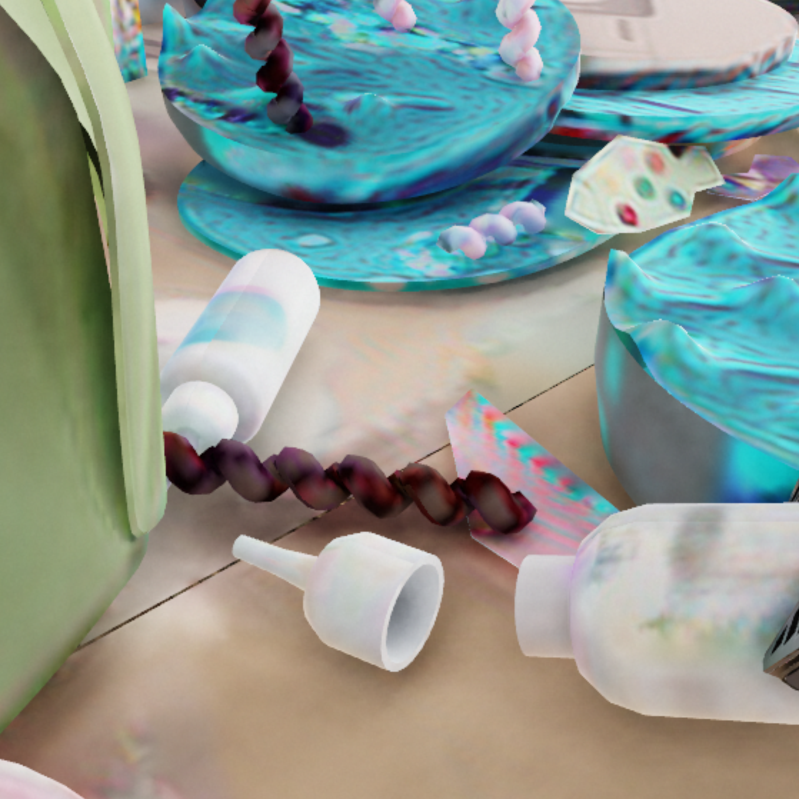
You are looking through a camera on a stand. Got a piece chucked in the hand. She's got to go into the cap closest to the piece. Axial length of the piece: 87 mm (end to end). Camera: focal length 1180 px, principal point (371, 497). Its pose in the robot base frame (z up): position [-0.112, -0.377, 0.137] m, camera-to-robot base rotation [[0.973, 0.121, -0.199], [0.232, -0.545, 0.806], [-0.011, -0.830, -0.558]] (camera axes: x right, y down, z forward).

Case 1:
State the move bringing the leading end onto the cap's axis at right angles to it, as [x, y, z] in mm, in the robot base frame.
[-1.7, -4.9, -5.4]
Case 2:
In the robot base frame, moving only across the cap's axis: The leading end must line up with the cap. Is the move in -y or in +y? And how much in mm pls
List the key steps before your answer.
Move down in the image ≈ 7.5 mm, along [-0.22, -0.64, -0.74]
Move away from the camera ≈ -0.2 mm, along [0.24, 0.70, -0.67]
y: 7.5 × -0.64 + -0.2 × 0.7 = -4.9 mm
Answer: 4.9 mm -y
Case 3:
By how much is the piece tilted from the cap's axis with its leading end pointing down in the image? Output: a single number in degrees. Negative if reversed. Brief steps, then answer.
Leading end at (529, 605)
30 mm back along its center line: (731, 610)
If it were straight, that would be at (720, 675)
The difference has a component of 64.7 px up in the image
At about 6.99 px/mm, that's 64.7 / 6.99 = 9.3 mm
Its back end leans asin(9.3 / 30) = 18° that way, so its leading end points down in the image
Answer: 18
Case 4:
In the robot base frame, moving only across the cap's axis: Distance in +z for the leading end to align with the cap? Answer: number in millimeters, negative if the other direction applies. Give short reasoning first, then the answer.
Move down in the image ≈ 7.5 mm, along [-0.22, -0.64, -0.74]
Move away from the camera ≈ -0.2 mm, along [0.24, 0.70, -0.67]
z: 7.5 × -0.74 + -0.2 × -0.67 = -5.4 mm
Answer: -5.4
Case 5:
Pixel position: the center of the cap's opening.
(413, 613)
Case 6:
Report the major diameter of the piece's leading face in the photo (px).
101
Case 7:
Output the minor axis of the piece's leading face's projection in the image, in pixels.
28
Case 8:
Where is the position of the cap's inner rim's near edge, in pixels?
(393, 606)
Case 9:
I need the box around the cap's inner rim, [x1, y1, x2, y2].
[386, 564, 439, 662]
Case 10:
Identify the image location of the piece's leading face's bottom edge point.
(526, 656)
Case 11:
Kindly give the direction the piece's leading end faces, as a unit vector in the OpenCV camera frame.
[-0.92, 0.01, 0.40]
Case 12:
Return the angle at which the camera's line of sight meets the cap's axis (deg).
67
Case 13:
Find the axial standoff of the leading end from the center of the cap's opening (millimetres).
17.5
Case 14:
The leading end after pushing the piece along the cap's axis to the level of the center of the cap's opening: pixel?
(430, 569)
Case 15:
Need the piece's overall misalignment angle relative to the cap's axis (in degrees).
18
